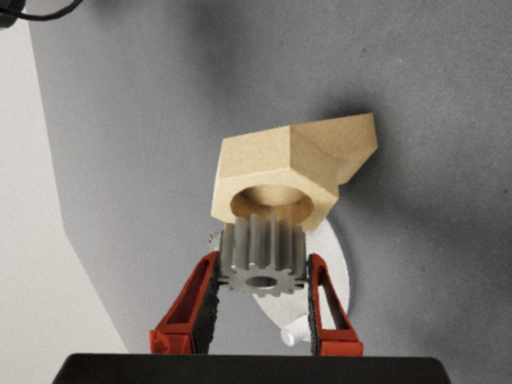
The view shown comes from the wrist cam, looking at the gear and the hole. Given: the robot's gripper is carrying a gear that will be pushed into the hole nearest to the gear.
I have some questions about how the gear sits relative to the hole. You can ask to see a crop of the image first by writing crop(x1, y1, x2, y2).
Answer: crop(160, 120, 350, 310)
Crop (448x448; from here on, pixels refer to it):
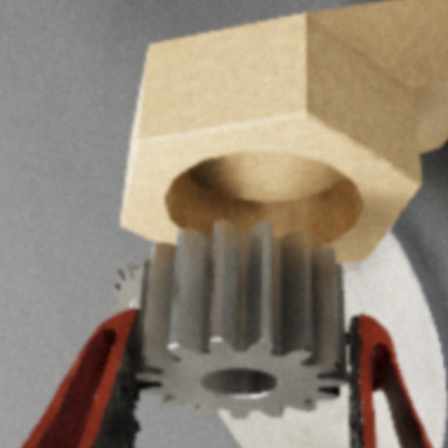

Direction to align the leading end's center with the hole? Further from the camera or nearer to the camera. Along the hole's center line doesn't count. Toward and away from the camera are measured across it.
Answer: nearer
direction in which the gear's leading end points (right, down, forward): [0.04, -0.82, 0.57]
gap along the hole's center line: 1.33 cm
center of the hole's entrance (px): (263, 207)

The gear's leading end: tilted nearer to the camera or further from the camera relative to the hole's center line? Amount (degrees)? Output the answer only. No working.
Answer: 1 degree further
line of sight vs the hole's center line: 58 degrees
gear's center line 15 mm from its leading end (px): (241, 335)
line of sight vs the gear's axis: 62 degrees
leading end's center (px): (243, 270)
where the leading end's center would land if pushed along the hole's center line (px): (244, 217)
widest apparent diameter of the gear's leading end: 198 px
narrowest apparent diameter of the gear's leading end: 95 px
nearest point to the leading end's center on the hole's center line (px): (262, 261)
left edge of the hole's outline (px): (164, 204)

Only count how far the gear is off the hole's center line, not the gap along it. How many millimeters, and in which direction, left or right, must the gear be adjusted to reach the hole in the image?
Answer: 4.0 mm, right

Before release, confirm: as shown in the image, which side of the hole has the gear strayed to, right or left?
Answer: Left
